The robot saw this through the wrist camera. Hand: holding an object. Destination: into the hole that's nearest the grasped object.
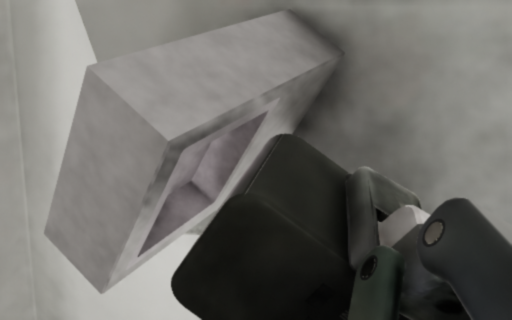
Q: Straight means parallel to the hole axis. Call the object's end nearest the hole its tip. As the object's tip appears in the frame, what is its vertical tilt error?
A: Tip tilted down

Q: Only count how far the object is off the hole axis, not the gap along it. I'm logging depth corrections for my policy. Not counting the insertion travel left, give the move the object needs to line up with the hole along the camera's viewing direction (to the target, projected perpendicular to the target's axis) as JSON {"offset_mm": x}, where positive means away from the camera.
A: {"offset_mm": 9.4}

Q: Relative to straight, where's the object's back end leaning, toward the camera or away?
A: It's leaning away from the camera.

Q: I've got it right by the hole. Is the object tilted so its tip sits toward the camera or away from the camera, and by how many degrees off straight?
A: Tip toward the camera, 12.3°
